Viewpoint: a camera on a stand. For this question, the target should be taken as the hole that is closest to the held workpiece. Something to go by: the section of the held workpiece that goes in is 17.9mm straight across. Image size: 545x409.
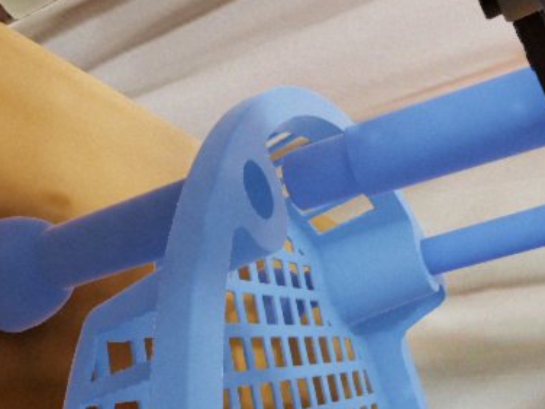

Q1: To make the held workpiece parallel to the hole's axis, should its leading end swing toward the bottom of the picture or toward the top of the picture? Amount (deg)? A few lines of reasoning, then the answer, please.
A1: Leading end at (292, 182)
50 mm back along its center line: (462, 129)
If it were straight, that would be at (460, 125)
The difference has a component of 4.6 px toward the bottom of the picture
At about 3.76 px/mm, that's 4.6 / 3.76 = 1.2 mm
Its rear end leans asin(1.2 / 50) = 1° that way, so its leading end points toward the top of the picture
So: 1° down
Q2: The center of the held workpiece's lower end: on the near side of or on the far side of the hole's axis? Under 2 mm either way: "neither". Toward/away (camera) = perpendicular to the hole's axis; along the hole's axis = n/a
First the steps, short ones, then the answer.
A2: Leading end at (292, 182), hole at (258, 189)
Gap along the axis ≈ 12.2 mm
Pushed straight in, it lands at (256, 194)
Its miss has a component of 3.7 px to the near side
Scale that way ≈ 1.29 px/mm
Offset = 3.7 / 1.29 = 2.9 mm
So: Near side
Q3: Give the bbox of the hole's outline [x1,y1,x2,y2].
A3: [243, 160, 273, 219]
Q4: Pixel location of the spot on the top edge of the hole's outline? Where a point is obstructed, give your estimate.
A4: (248, 160)
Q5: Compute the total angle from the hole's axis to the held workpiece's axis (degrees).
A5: 3
